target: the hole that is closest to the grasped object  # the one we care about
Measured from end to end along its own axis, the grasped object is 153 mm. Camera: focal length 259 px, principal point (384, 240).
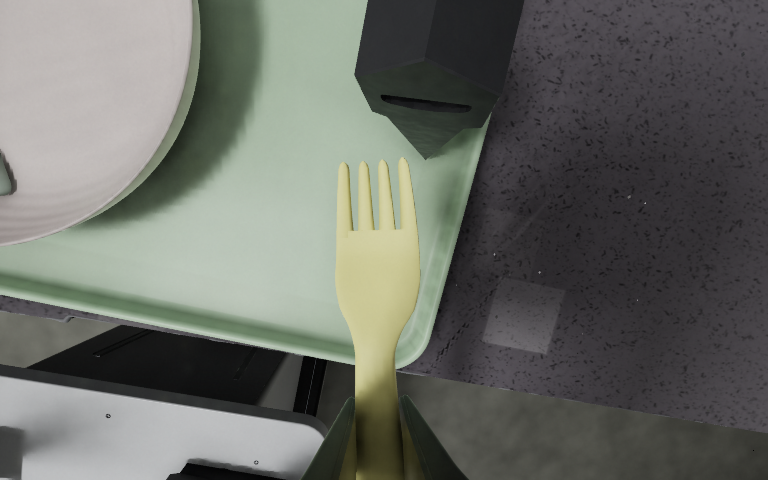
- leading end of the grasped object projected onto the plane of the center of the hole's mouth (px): (387, 86)
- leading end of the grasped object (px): (373, 160)

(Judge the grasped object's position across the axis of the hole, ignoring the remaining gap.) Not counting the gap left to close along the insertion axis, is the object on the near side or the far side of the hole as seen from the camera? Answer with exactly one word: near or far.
near
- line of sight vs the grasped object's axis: 80 deg
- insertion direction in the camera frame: [0.20, -0.97, -0.10]
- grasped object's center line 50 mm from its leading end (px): (380, 318)
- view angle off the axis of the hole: 67 deg

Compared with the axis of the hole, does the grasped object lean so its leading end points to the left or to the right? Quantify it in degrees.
left, 14 deg
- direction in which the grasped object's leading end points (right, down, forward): [-0.04, -0.99, -0.12]
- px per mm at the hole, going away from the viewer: 1.4
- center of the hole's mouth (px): (424, 105)
